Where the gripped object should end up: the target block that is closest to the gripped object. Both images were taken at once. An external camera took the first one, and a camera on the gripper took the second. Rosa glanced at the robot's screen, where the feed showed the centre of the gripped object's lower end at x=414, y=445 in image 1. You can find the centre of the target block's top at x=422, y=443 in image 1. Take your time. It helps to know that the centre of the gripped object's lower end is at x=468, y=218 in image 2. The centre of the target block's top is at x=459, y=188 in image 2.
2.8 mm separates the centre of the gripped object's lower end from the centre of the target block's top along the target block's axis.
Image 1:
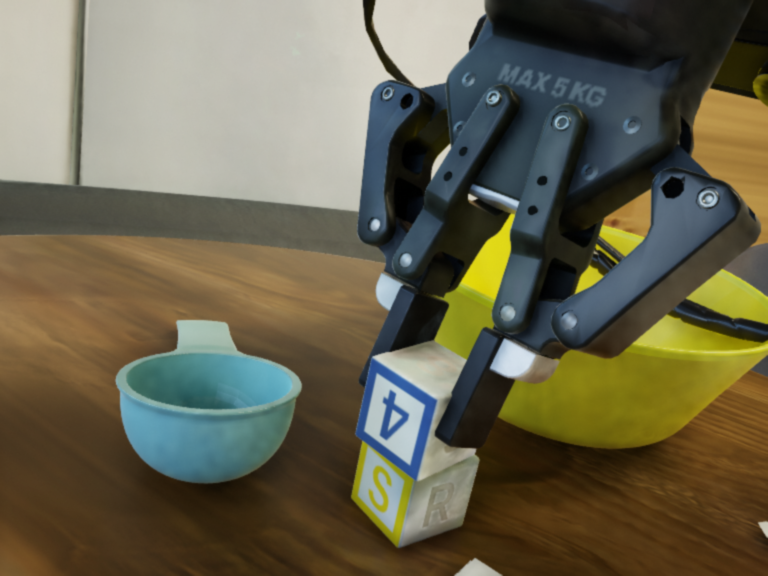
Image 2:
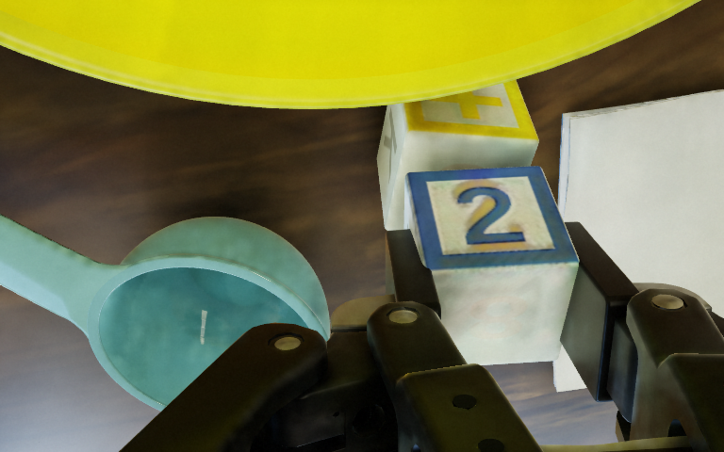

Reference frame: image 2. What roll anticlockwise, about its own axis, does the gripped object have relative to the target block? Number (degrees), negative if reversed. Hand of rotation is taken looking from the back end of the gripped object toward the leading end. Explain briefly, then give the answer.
Across its leading end, its midline runs from x=403, y=222 to x=533, y=214
Matched to the target block, that would run from x=404, y=214 to x=531, y=222
So it's rolled about 9° anticlockwise
=> +9
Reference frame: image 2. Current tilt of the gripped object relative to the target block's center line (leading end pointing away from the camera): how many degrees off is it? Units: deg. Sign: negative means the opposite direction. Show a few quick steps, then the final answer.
If it were straight, the gripped object would be seen about 44° from end-on
It's seen about 43° from end-on
Its back end leans 44 - 43 = 1° nearer to the camera, so its leading end points further from the camera
=> +1
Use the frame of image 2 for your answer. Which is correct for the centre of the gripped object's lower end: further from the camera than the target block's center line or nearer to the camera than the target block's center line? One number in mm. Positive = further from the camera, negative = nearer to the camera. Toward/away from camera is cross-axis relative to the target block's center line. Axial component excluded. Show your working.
Image 2: leading end at x=468, y=218, target block at x=459, y=188
Image 1: leading end at x=414, y=445, target block at x=422, y=443
Let g be the gap along the axis, d the offset away from image 2's camera, and s the offset to the right in image 2
s ≈ 0.5 mm
In image 2 it looks 7.1 mm out along the axis: 0.66 g + 0.75 d = 7.1
In image 1 it looks -1.2 mm out along the axis: 0.85 g - 0.49 d - 0.2 s = -1.2
Solving: g = 2.8 mm, d = 7.0 mm
=> +7.0
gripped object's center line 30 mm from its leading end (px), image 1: x=433, y=367
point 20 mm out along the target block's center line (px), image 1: x=433, y=393
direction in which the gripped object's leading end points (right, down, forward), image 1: [-0.18, 0.91, 0.36]
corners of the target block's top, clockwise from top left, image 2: x=405, y=129, x=541, y=140, x=506, y=240, x=383, y=232
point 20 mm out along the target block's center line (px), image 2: x=474, y=250
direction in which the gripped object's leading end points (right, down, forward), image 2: [-0.07, -0.67, 0.74]
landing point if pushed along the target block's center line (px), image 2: x=466, y=210
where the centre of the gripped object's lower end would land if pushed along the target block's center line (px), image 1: x=413, y=452
